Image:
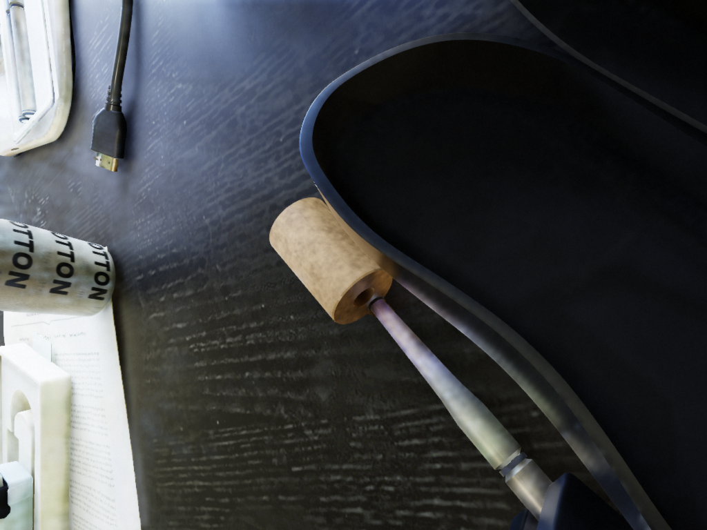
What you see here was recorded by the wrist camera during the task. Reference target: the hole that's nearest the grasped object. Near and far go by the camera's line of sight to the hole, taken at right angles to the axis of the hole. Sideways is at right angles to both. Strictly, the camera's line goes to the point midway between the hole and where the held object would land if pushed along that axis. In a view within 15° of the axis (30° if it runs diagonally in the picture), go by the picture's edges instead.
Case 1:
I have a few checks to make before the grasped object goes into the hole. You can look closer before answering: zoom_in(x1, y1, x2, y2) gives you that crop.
zoom_in(320, 250, 450, 380)
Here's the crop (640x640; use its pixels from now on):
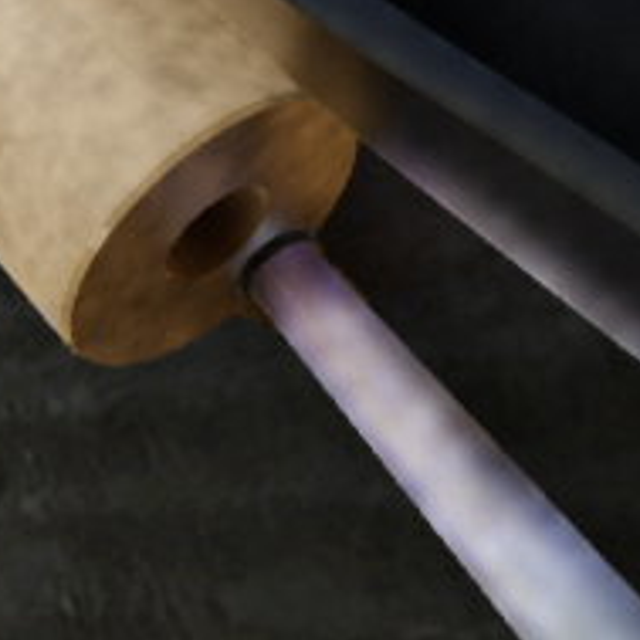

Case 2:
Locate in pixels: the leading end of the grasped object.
(271, 259)

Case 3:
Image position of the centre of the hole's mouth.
(217, 235)

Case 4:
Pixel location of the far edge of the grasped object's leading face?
(283, 272)

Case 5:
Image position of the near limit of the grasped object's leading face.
(259, 245)

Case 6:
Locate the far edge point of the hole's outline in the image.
(235, 254)

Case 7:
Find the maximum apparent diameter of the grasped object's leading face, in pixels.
95 px

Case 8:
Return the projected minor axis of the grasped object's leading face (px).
36 px

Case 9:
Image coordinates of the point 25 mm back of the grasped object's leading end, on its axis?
(520, 551)

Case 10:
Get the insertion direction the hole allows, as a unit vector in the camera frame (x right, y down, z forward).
[-0.60, -0.65, 0.47]

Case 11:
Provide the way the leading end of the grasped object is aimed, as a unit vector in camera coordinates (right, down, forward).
[-0.58, -0.68, 0.45]

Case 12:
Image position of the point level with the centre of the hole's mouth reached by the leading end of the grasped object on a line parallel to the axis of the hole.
(268, 255)

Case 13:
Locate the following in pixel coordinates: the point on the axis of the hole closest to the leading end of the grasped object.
(220, 239)

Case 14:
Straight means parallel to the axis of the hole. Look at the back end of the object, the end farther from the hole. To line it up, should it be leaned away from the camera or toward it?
Toward it

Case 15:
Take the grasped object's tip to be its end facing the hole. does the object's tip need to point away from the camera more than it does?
yes

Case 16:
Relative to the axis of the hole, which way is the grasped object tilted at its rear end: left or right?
left

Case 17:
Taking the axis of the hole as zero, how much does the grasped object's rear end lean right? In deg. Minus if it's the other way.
-2

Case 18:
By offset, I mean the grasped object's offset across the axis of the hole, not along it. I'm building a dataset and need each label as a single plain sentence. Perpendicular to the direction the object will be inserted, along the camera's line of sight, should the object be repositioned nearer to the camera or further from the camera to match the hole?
It should be repositioned nearer to the camera.
